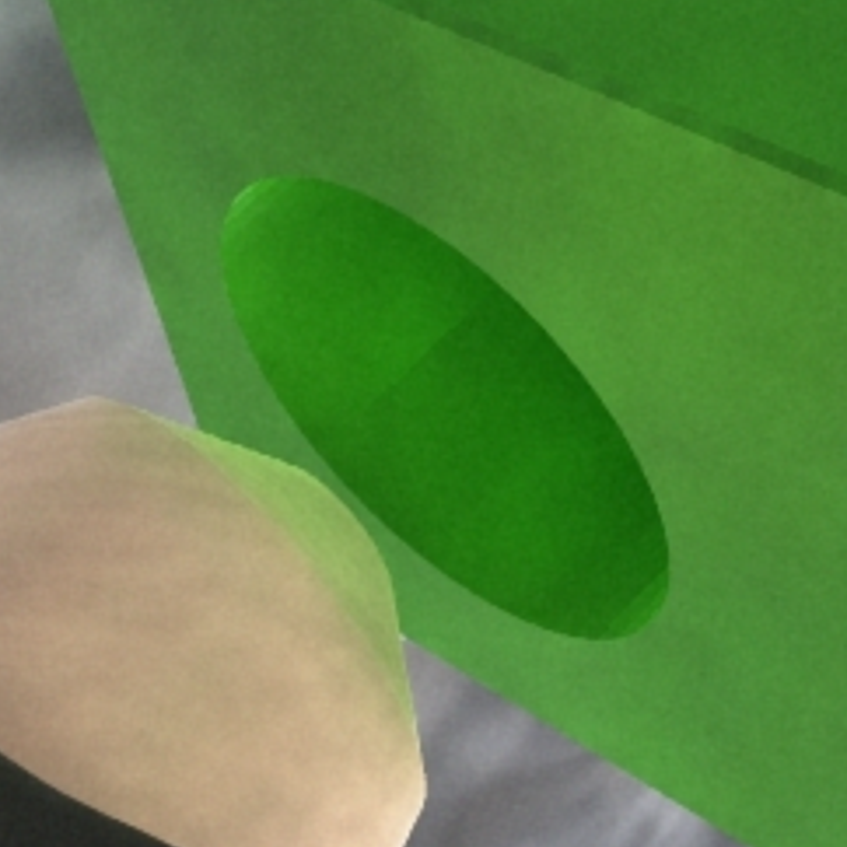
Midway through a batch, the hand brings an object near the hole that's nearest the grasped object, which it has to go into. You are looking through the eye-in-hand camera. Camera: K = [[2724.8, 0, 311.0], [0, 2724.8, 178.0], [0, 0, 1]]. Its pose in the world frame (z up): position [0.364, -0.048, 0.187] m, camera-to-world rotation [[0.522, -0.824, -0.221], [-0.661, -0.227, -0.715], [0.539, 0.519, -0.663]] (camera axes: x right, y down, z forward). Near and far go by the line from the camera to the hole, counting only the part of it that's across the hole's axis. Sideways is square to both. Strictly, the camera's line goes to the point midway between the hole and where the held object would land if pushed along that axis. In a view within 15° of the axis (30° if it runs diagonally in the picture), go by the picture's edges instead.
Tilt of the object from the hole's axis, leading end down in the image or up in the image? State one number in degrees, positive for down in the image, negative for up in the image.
+4
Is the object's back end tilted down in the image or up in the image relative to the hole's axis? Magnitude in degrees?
up, 4°
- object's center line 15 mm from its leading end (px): [113, 717]
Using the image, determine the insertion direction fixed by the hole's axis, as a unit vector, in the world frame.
[0.74, -0.63, -0.24]
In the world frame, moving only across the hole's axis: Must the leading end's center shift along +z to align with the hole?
no
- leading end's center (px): [330, 534]
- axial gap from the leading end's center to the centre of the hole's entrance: 10.9 mm
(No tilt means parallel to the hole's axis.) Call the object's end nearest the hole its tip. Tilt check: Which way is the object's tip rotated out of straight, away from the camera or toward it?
The tip is rotated 3° toward the camera.
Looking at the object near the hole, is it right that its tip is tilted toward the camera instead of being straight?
Yes
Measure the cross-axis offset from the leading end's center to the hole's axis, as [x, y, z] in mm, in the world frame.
[-2.3, -1.6, -2.7]
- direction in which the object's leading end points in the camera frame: [0.73, -0.56, 0.40]
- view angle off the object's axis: 71°
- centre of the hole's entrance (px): [434, 414]
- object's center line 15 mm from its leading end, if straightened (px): [128, 729]
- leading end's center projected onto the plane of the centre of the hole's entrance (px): [466, 404]
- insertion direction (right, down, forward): [0.67, -0.59, 0.45]
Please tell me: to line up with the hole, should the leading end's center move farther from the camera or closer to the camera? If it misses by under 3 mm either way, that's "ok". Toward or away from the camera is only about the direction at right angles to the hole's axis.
farther
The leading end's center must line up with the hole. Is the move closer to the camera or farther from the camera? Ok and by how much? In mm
farther, 3.8 mm
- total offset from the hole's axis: 3.9 mm
